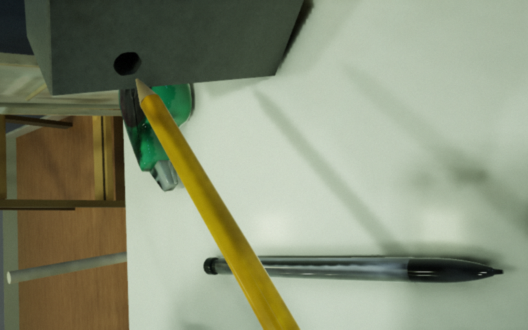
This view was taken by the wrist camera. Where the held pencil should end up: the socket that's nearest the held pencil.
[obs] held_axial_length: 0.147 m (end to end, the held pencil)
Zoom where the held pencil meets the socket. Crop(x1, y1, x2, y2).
crop(70, 10, 210, 150)
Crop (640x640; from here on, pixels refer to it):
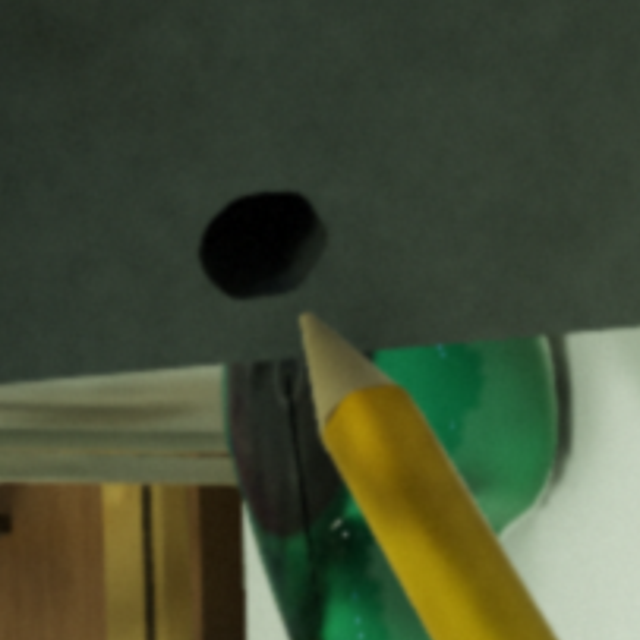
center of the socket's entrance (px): x=264, y=246
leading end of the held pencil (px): x=305, y=315
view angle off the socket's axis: 40°
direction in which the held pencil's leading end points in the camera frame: [-0.49, -0.67, 0.57]
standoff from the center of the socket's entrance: 12.7 mm
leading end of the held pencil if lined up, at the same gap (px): x=322, y=346
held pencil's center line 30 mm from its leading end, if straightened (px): x=464, y=591
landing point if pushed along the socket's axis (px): x=248, y=214
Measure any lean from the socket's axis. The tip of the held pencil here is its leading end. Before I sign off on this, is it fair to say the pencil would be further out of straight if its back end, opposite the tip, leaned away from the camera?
No
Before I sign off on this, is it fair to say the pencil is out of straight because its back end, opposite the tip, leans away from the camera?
No
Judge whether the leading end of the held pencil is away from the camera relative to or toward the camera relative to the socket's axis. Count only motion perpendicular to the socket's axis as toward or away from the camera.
toward
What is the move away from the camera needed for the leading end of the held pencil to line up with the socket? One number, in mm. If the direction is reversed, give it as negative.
3.4
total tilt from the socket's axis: 4°
